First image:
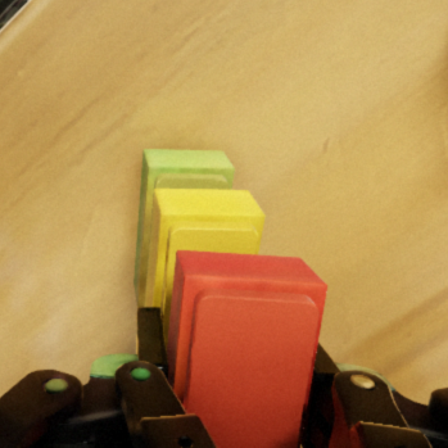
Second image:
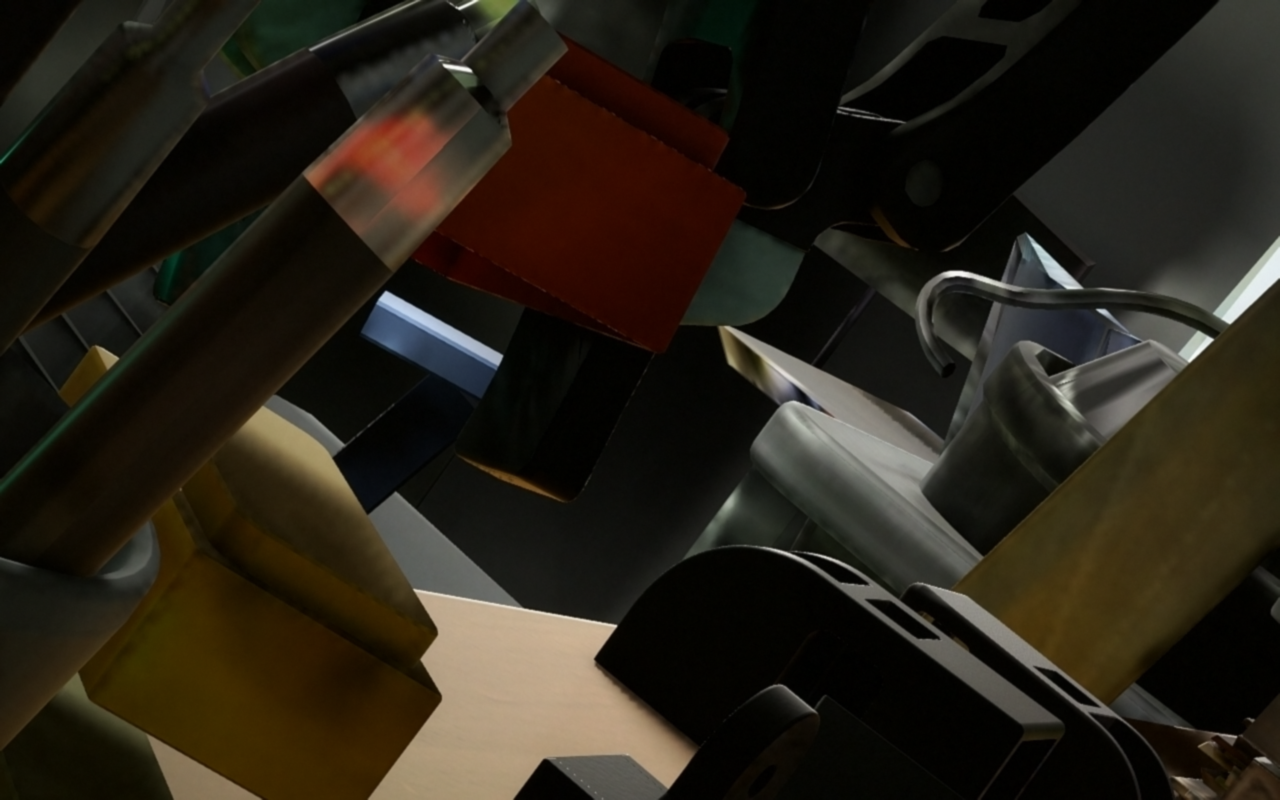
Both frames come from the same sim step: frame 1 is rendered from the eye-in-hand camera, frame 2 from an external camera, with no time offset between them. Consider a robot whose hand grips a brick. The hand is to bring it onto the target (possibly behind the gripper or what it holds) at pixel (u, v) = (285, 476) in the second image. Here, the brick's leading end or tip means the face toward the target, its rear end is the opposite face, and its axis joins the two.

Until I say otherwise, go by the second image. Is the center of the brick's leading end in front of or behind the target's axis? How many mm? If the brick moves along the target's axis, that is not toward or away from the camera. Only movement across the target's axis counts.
2.7 mm behind
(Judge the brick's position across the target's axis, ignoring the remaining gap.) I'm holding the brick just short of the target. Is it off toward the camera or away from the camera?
It's off away from the camera.
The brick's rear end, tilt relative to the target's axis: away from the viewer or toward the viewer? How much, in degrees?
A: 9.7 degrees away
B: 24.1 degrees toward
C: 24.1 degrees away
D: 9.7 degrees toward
A
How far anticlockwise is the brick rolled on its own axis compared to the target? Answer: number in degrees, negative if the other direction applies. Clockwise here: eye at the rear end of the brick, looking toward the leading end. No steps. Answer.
-1.1
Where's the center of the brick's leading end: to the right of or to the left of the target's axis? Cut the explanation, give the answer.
Left
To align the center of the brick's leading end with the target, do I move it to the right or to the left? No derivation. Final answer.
Right
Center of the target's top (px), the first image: (204, 309)
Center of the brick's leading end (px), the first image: (224, 364)
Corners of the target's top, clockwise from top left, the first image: (170, 227), (261, 229), (233, 379), (155, 379)
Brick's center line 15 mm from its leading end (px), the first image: (235, 396)
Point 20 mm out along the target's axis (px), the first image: (217, 351)
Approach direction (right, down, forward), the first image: [-0.03, -0.45, 0.89]
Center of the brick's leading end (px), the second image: (432, 250)
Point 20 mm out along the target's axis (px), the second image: (393, 328)
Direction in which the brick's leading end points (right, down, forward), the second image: [-0.46, 0.89, -0.05]
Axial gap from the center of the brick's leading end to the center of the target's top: 29.0 mm
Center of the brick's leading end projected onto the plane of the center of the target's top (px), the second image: (276, 464)
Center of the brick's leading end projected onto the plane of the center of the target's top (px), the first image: (204, 301)
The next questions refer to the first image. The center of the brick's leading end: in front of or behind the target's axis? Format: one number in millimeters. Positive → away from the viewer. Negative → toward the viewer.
-3.1
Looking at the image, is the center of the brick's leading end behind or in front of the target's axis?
In front
